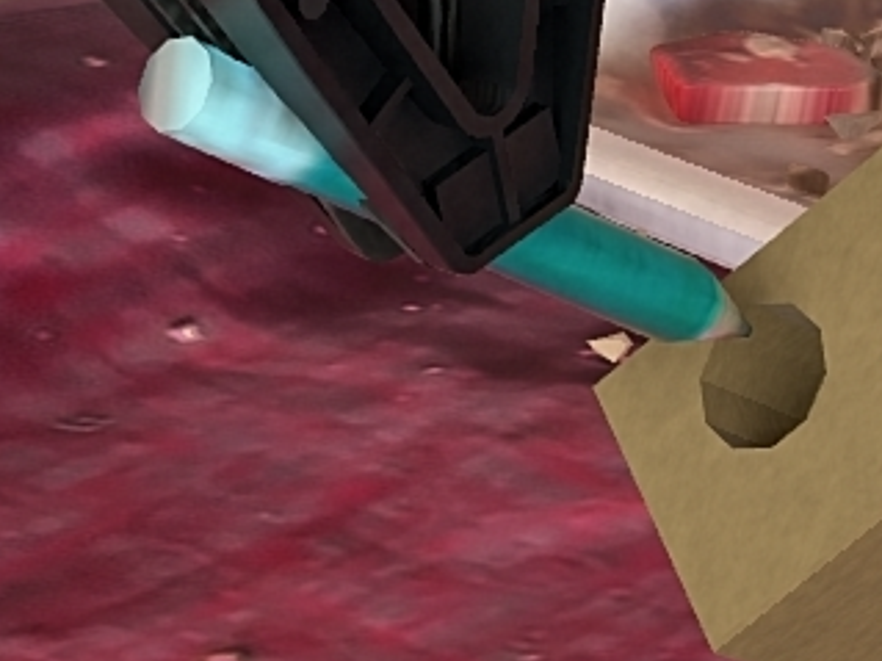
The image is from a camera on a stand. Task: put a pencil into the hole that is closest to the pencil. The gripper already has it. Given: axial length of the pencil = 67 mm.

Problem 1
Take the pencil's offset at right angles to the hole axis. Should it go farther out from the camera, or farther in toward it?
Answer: Farther in toward the camera, 2.5 mm.

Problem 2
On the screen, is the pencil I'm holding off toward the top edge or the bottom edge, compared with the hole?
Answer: top

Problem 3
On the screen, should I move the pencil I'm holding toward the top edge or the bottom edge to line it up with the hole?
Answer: bottom
